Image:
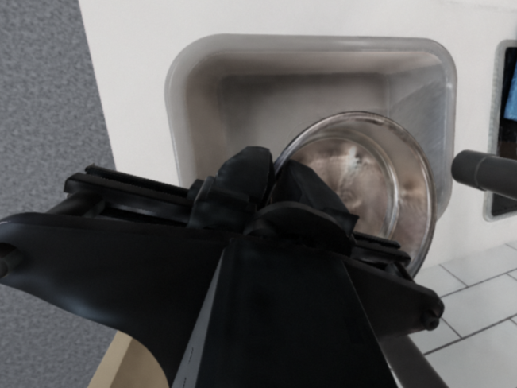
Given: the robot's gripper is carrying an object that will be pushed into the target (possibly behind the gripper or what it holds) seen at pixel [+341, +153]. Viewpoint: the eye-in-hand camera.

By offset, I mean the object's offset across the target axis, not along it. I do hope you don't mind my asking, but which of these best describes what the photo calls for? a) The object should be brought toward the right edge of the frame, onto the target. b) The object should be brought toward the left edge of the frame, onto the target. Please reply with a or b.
a
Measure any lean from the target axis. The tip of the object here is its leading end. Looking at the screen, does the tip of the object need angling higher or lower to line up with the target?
Higher
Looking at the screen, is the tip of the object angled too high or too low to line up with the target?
Too low
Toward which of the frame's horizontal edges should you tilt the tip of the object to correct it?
Toward the top edge
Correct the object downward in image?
No
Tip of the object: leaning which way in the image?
Left
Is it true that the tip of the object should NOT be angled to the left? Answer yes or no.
yes
